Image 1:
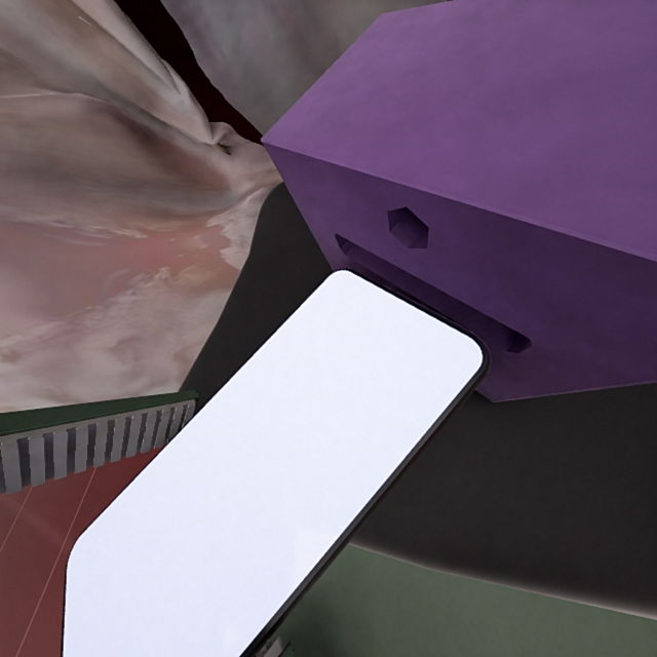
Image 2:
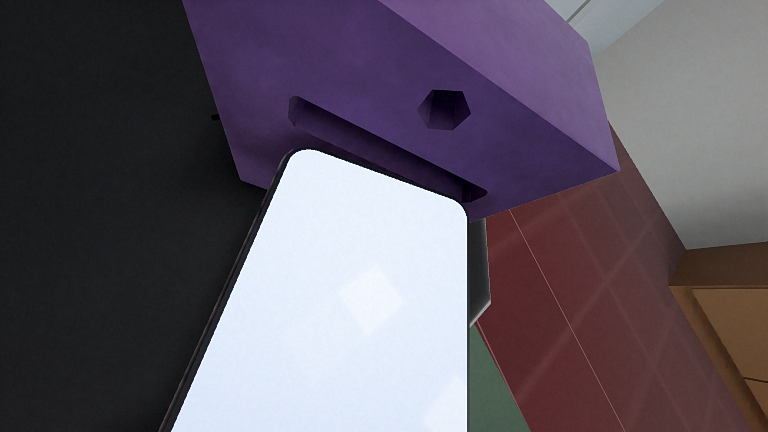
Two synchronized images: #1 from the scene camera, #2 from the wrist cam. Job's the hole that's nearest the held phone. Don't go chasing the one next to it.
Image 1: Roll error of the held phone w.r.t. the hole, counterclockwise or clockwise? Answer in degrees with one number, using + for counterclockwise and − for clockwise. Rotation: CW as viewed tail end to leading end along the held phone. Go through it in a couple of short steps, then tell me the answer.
Across its leading end, its midline runs from [349, 269] to [487, 343]
Matched to the hole, that would run from [348, 266] to [484, 346]
So it's rolled about 5° counterclockwise
Answer: +5

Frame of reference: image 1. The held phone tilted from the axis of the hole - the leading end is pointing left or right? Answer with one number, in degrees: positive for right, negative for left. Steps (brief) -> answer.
Leading end at [404, 299]
50 mm back along its center line: [315, 397]
If it were straight, that would be at [316, 395]
The difference has a component of 0.5 px right
At about 2.73 px/mm, that's 0.5 / 2.73 = 0.2 mm
Its tail end leans asin(0.2 / 50) = 0° that way
Answer: 0

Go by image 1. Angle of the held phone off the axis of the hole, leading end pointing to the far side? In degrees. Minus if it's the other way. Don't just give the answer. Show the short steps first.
If it were straight, the held phone would be seen about 70° from end-on
It's seen about 66° from end-on
Its tail end leans 70 - 66 = 4° to the near side, so its leading end points to the far side
Answer: +4

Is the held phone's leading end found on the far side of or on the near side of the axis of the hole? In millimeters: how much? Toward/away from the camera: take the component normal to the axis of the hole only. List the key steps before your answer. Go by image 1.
Image 1: leading end at [404, 299], hole at [408, 283]
Image 2: leading end at [387, 176], hole at [397, 160]
Let g be the gap along the axis, d the offset away from image 1's camera, and s the offset to the right in image 1
s ≈ 2.8 mm
In image 1 it looks 5.2 mm out along the axis: 0.92 g + 0.4 d - 0.01 s = 5.2
In image 2 it looks -2.3 mm across the axis (right is positive): -0.65 d + 0.76 s = -2.3
Solving: g = 2.7 mm, d = 6.8 mm
Answer: Far side, 6.8 mm
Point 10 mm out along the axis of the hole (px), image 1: [389, 304]
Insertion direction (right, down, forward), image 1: [0.68, -0.73, 0.03]
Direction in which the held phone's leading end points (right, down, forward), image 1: [0.68, -0.73, 0.08]
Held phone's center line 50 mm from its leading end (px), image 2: [360, 321]
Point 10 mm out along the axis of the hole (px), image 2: [391, 184]
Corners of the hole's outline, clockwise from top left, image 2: [289, 91], [491, 192], [465, 204], [287, 123]
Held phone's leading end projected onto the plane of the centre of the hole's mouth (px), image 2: [388, 170]
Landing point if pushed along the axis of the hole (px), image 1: [409, 293]
